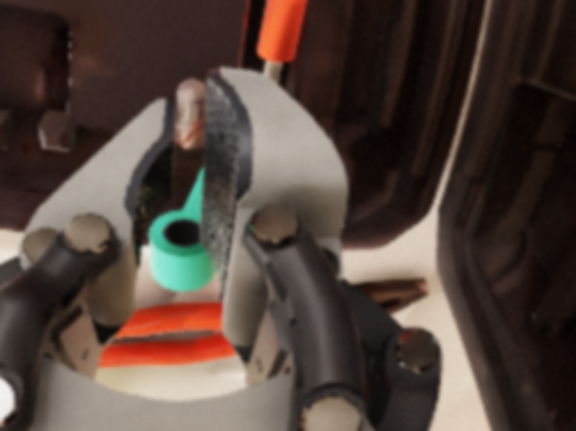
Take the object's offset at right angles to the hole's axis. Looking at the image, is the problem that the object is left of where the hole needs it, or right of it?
It's right of it.
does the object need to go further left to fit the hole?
yes
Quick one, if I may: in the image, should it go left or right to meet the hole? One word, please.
left
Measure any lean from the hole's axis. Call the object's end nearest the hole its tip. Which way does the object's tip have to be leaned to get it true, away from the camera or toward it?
Toward
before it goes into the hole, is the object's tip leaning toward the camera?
no
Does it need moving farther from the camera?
No.
